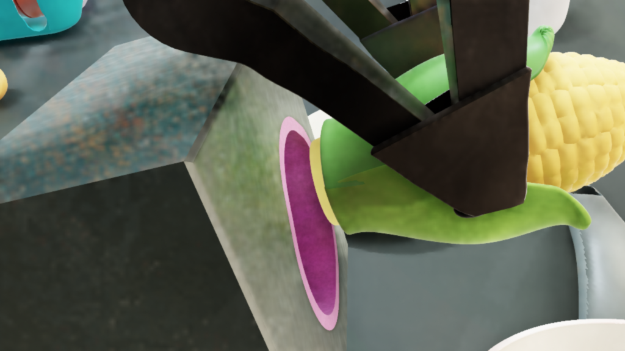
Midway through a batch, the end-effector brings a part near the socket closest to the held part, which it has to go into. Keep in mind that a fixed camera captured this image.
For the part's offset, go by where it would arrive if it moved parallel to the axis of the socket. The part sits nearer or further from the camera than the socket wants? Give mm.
Further, 5.5 mm.
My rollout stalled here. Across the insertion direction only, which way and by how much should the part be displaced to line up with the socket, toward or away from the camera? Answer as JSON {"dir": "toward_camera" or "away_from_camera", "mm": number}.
{"dir": "toward_camera", "mm": 5.5}
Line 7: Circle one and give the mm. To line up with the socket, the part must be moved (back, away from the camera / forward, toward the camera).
Forward, toward the camera, 5.5 mm
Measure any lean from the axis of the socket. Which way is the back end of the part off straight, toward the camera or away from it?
Toward the camera, by 2°.
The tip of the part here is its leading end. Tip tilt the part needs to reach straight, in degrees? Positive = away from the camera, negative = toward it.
-2°
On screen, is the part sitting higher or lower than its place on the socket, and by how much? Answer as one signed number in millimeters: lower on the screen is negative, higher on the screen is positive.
+8.6 mm
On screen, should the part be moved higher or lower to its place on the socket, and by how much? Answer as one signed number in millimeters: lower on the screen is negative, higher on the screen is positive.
-8.6 mm
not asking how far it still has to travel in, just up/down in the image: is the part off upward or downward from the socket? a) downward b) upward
b
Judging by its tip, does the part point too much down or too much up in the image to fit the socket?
down
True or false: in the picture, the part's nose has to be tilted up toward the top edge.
True
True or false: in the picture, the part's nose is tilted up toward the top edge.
False
